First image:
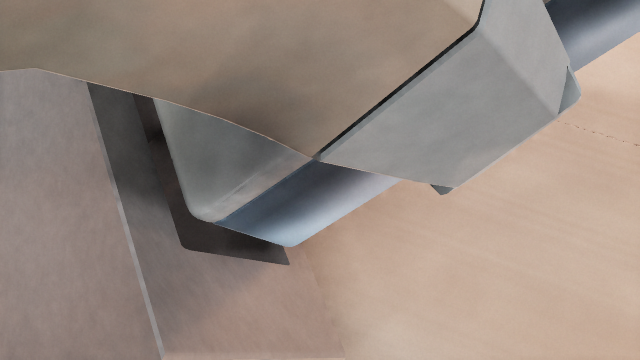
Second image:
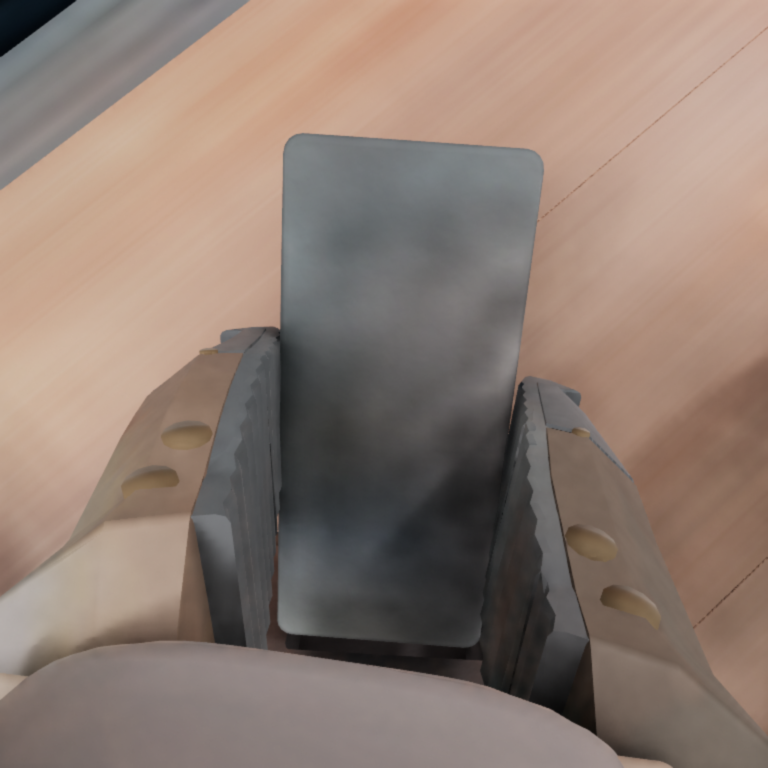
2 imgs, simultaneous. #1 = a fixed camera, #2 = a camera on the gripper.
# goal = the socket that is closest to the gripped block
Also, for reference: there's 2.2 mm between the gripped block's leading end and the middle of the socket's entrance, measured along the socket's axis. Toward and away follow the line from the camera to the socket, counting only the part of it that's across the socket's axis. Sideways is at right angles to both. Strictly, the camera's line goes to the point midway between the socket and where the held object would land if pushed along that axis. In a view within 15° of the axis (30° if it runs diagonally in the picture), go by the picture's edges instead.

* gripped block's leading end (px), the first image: (205, 137)
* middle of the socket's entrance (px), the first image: (203, 152)
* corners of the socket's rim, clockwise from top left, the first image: (113, 36), (218, 81), (290, 265), (182, 249)
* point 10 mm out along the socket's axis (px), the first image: (234, 126)
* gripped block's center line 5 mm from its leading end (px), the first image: (222, 125)
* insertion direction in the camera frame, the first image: [-0.74, 0.54, 0.40]
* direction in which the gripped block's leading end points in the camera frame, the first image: [-0.79, 0.51, 0.33]
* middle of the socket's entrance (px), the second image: (387, 608)
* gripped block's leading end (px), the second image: (380, 602)
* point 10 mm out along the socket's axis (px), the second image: (389, 580)
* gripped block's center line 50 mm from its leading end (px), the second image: (392, 442)
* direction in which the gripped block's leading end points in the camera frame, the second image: [-0.07, 0.95, 0.31]
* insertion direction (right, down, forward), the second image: [-0.06, 0.92, 0.39]
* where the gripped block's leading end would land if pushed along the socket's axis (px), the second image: (379, 608)
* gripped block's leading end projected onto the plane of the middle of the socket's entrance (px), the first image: (198, 143)

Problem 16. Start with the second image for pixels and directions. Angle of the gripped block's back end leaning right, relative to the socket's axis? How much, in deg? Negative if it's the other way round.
0.2

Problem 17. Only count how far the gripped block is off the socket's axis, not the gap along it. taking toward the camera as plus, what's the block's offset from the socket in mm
+0.6 mm

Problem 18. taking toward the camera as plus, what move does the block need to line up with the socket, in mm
-0.6 mm

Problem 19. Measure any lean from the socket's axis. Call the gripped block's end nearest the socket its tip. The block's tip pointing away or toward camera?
toward

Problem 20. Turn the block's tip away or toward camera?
away

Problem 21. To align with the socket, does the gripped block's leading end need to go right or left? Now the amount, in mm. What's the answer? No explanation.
right, 2.3 mm

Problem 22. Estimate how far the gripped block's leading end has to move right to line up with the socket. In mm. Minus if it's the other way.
2.3

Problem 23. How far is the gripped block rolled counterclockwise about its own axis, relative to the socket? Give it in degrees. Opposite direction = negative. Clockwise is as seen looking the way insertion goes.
-1.2

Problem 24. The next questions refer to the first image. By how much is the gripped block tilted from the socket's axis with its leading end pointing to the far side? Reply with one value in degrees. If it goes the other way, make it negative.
-3.6

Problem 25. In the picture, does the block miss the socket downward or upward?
It misses upward in the picture.

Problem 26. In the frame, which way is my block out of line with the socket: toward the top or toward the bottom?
top
